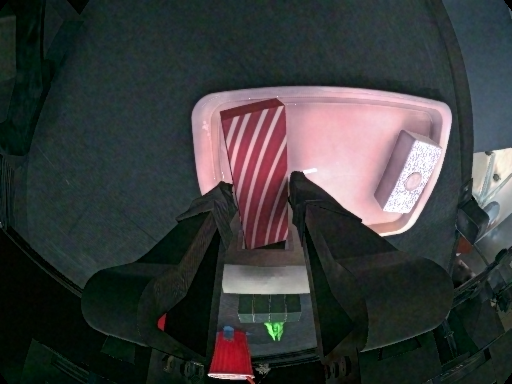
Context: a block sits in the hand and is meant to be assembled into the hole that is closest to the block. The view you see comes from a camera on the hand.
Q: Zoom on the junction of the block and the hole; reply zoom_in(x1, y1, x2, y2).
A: zoom_in(150, 70, 340, 260)
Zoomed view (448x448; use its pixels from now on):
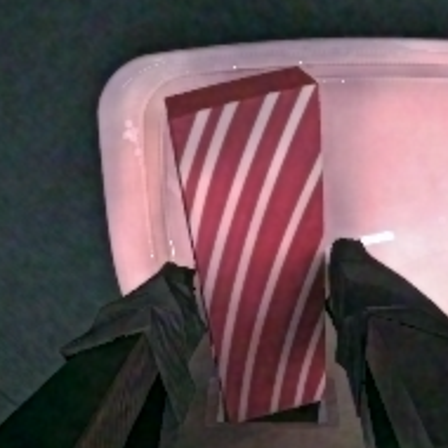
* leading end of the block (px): (272, 396)
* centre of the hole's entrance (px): (272, 402)
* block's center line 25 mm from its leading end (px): (263, 322)
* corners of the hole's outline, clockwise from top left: (221, 381), (323, 382), (327, 422), (217, 422)
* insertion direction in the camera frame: [0.00, 0.81, 0.59]
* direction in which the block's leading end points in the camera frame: [0.11, 0.78, 0.61]
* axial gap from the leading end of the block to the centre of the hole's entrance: 1.9 mm
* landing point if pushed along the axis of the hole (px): (272, 400)
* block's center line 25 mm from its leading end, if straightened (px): (275, 319)
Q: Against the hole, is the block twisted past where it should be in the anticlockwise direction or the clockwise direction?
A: anticlockwise
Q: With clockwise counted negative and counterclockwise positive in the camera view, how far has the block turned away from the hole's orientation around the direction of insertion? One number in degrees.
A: +15°
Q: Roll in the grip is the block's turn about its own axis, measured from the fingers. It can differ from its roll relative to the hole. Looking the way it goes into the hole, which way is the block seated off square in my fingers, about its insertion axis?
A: Counterclockwise
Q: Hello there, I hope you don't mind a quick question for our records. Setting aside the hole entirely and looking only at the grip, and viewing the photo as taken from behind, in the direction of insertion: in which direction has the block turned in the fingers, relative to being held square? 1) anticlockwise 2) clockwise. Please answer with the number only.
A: 1
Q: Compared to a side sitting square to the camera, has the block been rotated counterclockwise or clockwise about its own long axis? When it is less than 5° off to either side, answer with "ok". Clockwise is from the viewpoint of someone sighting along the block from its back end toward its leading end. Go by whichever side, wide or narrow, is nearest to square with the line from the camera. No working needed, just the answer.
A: counterclockwise
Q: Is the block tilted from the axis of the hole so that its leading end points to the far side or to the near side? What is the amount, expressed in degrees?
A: 2° to the far side
